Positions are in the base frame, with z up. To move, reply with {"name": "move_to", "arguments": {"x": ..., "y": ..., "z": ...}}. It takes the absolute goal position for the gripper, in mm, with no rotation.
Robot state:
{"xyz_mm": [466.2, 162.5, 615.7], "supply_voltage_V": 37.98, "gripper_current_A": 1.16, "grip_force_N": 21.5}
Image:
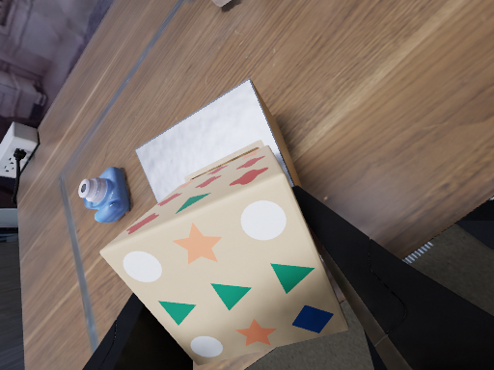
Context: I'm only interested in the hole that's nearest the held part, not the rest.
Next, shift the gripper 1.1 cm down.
{"name": "move_to", "arguments": {"x": 466.2, "y": 162.5, "z": 604.7}}
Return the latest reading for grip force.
21.5 N
